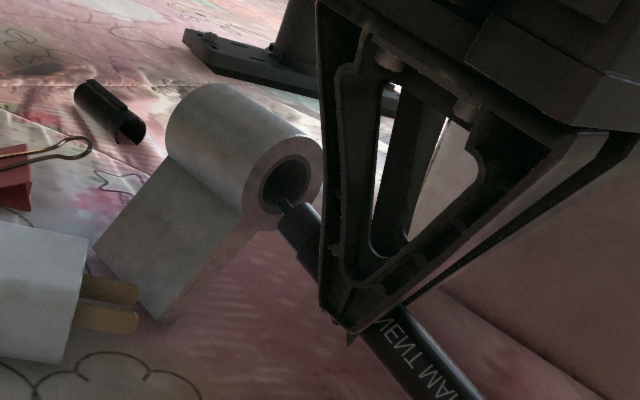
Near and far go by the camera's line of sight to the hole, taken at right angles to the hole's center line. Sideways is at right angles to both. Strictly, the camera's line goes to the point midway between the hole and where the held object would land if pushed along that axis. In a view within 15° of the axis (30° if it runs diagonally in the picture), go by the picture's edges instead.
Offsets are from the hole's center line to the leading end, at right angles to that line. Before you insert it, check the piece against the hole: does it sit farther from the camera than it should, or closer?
Closer
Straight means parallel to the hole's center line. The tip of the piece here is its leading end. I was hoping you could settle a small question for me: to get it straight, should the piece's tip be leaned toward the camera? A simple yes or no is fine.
No
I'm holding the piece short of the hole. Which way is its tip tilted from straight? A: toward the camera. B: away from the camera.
A
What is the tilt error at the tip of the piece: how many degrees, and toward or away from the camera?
12° toward the camera
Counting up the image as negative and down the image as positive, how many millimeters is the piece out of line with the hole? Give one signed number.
+4.4 mm
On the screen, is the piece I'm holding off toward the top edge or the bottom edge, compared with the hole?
bottom
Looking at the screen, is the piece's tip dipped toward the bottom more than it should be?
No
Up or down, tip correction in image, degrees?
Down 12°
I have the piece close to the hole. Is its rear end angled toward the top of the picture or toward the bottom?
Bottom
